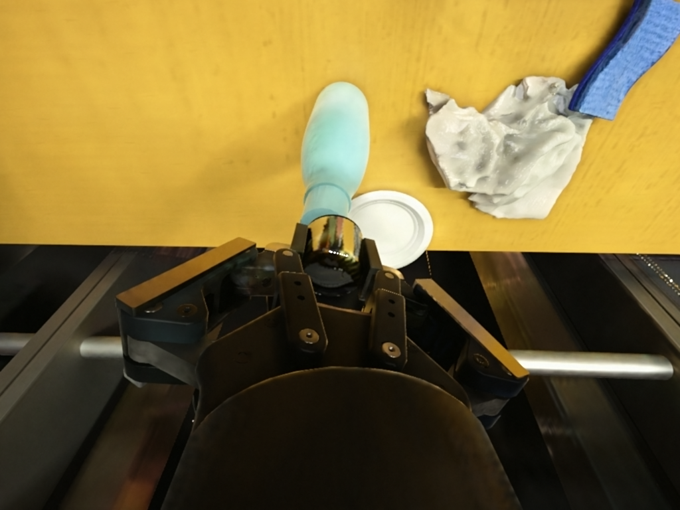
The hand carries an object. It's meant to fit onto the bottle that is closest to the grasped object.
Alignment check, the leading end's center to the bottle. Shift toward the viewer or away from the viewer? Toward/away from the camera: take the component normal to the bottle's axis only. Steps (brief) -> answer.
Leading end at (333, 237), bottle at (323, 228)
Gap along the axis ≈ 14.2 mm
Pushed straight on, it lands at (335, 224)
Its miss has a component of 5.5 px toward the viewer
Scale that way ≈ 1.19 px/mm
Offset = 5.5 / 1.19 = 4.6 mm
Answer: Away
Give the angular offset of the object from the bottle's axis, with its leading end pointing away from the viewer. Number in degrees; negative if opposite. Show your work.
If it were straight, the object would be seen about 39° from end-on
It's seen about 39° from end-on
Its rear end leans 39 - 39 = 0°
Answer: 0
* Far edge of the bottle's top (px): (320, 246)
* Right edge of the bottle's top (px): (346, 231)
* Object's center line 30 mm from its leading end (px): (329, 271)
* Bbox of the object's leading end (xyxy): [305, 213, 362, 258]
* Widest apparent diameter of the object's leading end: 57 px
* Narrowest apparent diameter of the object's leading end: 45 px
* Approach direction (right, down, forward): [0.05, -0.67, 0.74]
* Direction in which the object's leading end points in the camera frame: [0.05, -0.66, 0.75]
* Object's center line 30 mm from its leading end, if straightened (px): (329, 271)
